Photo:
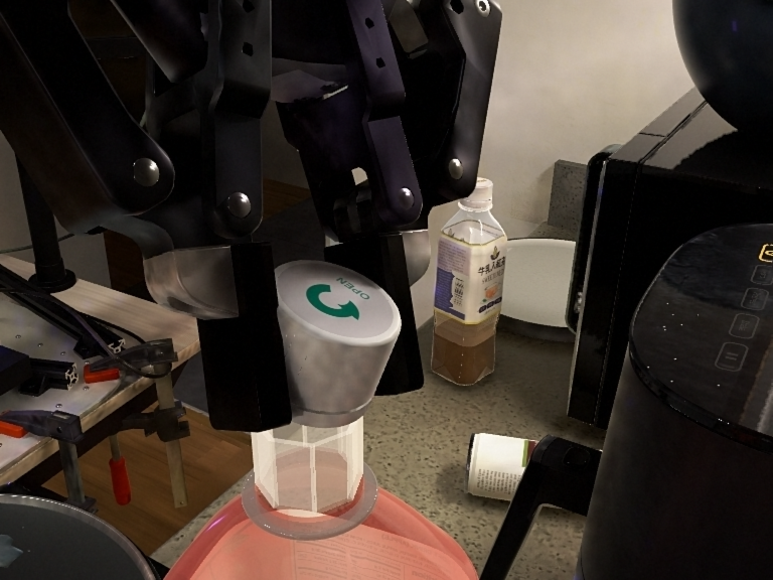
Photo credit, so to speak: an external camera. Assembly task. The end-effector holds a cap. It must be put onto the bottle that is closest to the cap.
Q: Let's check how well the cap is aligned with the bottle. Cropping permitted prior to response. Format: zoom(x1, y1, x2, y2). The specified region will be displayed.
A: zoom(160, 240, 440, 520)
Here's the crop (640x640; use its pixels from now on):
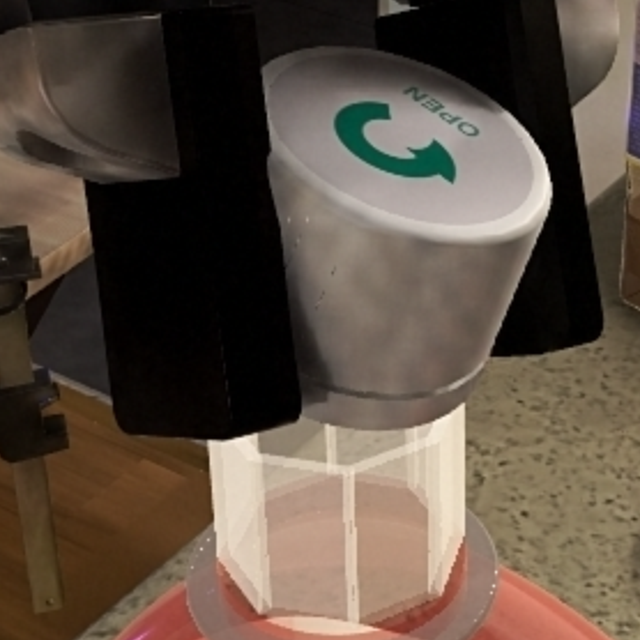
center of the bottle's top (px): (335, 394)
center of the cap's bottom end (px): (332, 318)
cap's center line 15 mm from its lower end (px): (377, 201)
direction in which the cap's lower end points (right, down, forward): [-0.34, 0.80, 0.50]
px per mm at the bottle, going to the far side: 5.8
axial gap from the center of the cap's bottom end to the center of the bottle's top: 9.4 mm
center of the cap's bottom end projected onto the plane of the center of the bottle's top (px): (334, 396)
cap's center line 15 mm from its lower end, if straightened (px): (329, 186)
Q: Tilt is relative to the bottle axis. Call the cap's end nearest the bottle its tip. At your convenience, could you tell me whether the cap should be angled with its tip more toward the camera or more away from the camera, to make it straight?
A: Toward
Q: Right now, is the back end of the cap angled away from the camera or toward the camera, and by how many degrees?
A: Toward the camera, 7 degrees
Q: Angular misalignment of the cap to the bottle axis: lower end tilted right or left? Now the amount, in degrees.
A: 18 deg left
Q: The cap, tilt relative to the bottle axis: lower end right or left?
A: left
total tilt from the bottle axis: 19 deg
